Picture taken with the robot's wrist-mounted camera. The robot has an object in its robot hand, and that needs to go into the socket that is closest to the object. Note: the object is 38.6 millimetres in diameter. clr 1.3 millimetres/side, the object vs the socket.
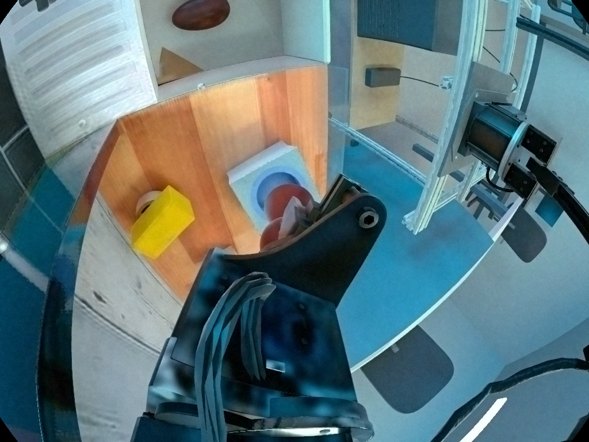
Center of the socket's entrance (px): [279, 195]
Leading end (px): [289, 208]
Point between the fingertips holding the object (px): [287, 235]
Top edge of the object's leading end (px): [289, 183]
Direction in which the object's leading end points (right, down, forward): [0.00, -0.40, 0.91]

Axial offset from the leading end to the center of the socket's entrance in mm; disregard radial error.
Can't tell exactly at this size: roughly 26 to 48 mm. A closer look would settle it.
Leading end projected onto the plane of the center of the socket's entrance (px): [280, 197]

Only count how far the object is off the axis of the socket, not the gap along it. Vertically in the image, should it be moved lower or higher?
Higher

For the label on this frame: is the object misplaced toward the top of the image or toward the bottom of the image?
Bottom

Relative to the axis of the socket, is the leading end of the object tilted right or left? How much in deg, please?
15 deg right

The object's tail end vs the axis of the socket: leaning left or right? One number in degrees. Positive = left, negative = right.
+15
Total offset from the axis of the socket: 1.7 mm
